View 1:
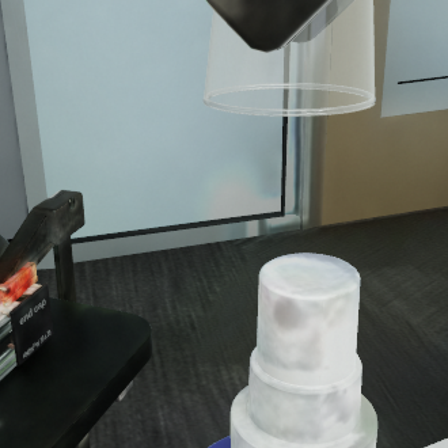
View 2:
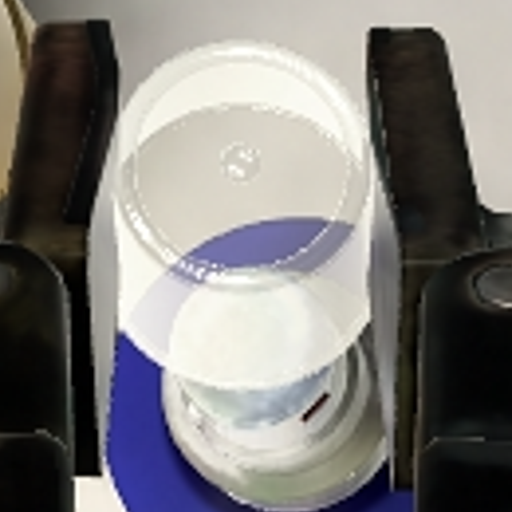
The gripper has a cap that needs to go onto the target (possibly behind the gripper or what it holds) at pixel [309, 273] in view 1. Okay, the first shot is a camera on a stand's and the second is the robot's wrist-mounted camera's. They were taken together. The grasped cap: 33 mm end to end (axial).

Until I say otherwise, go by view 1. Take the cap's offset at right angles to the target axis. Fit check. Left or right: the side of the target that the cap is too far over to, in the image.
Left
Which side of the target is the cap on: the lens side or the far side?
the far side
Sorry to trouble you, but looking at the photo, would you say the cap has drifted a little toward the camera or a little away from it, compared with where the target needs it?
away
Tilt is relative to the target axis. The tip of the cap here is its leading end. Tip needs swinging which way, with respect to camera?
Away from the camera.
